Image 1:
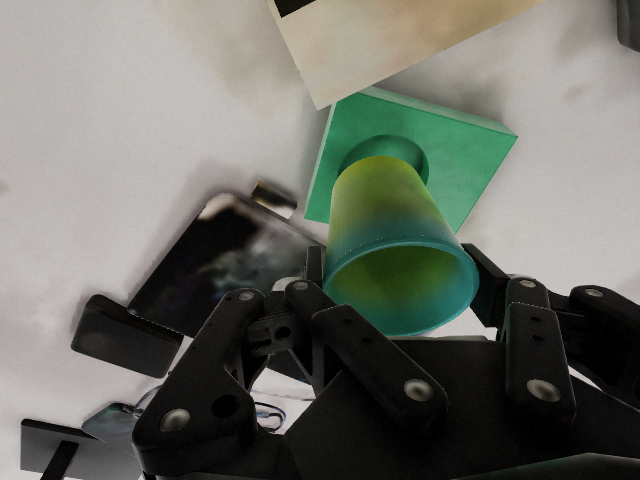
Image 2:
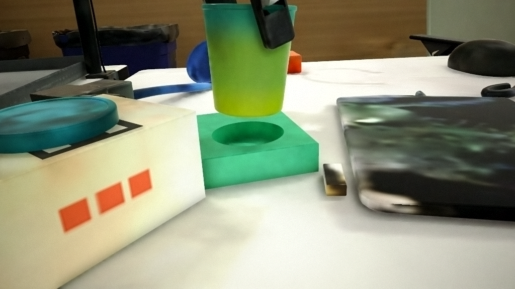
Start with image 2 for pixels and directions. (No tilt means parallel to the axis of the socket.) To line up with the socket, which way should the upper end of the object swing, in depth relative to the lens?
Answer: Toward the lens

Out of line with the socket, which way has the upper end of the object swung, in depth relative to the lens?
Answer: Away from the lens

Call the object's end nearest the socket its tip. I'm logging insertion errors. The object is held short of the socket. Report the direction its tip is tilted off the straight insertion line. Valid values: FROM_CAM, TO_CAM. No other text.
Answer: TO_CAM

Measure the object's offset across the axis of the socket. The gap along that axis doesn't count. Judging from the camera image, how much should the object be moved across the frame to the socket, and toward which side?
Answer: 1.6 mm toward the left

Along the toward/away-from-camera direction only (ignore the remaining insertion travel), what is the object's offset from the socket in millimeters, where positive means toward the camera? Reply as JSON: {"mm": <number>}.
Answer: {"mm": 7.0}

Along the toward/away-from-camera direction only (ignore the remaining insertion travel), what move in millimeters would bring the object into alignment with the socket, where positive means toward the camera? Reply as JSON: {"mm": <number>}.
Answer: {"mm": -7.0}

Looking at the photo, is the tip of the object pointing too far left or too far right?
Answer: It's pointing too far left.

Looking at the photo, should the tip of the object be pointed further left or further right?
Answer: It should be pointed further right.
